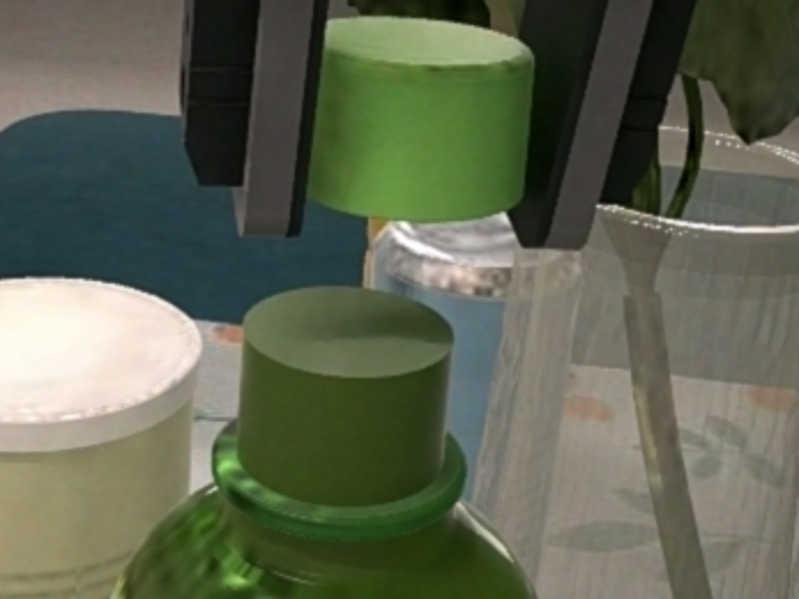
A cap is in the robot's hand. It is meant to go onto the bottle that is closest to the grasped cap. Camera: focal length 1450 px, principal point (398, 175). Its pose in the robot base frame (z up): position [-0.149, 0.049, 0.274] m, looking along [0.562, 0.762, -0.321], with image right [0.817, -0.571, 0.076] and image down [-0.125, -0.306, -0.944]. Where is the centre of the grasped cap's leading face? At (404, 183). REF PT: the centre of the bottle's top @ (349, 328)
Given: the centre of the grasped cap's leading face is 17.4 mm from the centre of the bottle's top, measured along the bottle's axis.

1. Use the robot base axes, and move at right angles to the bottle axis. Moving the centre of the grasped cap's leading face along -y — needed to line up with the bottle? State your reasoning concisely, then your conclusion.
Move right ≈ -5.4 mm, along [0.81, -0.58, 0.00]
Move to the far side ≈ -5.7 mm, along [0.58, 0.81, 0.00]
y: -5.4 × -0.58 + -5.7 × 0.81 = -1.5 mm
So: yes
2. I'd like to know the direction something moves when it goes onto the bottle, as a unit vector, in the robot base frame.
[0.00, 0.00, -1.00]
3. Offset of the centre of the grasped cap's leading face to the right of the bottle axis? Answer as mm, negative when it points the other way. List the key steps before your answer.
Leading end at (404, 183), bottle at (349, 328)
Gap along the axis ≈ 17.4 mm
Pushed straight on, it lands at (393, 312)
Its miss has a component of 43.1 px right
Scale that way ≈ 8.02 px/mm
Offset = 43.1 / 8.02 = 5.4 mm
So: 5.4
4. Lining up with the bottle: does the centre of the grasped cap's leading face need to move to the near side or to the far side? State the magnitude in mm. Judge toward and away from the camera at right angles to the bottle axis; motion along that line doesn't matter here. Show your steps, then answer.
Leading end at (404, 183), bottle at (349, 328)
Gap along the axis ≈ 17.4 mm
Pushed straight on, it lands at (393, 312)
Its miss has a component of 19.1 px to the far side
Scale that way ≈ 3.35 px/mm
Offset = 19.1 / 3.35 = 5.7 mm
So: 5.7 mm to the near side
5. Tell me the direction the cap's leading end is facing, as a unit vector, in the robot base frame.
[-0.01, -0.02, -1.00]
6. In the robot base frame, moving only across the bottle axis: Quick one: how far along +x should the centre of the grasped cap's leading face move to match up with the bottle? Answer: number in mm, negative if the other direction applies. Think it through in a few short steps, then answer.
Move right ≈ -5.4 mm, along [0.81, -0.58, 0.00]
Move to the far side ≈ -5.7 mm, along [0.58, 0.81, 0.00]
x: -5.4 × 0.81 + -5.7 × 0.58 = -7.7 mm
So: -7.7
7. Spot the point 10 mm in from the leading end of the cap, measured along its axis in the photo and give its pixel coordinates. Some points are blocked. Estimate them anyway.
(410, 104)
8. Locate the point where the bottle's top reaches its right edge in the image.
(455, 336)
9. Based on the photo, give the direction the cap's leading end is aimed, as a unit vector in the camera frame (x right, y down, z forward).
[-0.07, 0.95, 0.30]
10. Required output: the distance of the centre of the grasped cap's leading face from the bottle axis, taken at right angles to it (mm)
7.8
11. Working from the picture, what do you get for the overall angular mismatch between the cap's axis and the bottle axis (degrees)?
1
